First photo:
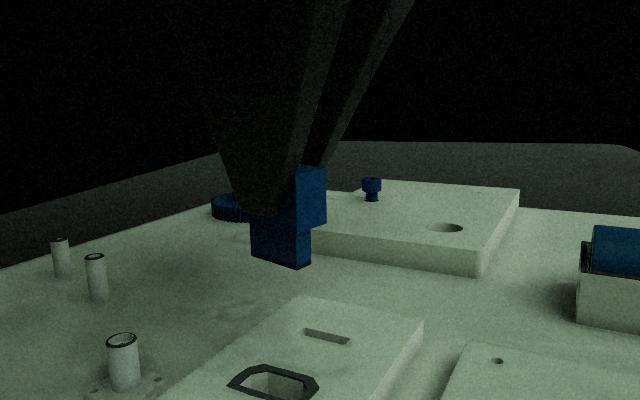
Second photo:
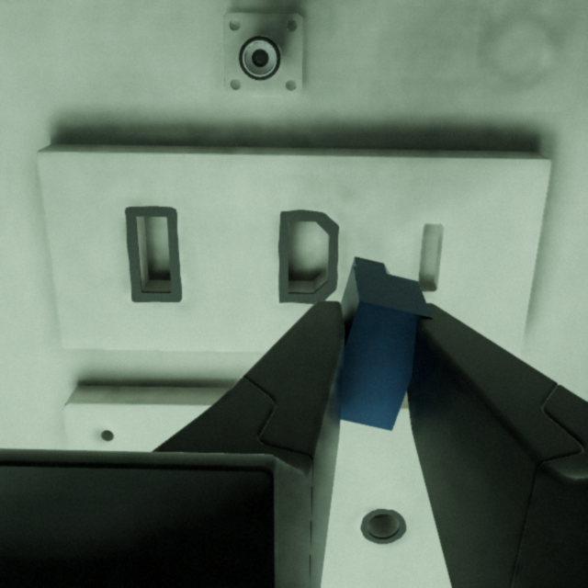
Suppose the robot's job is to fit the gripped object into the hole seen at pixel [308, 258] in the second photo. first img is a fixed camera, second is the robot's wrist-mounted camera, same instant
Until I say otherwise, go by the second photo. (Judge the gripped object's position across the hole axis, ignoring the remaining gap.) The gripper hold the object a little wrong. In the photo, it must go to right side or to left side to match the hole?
Left side
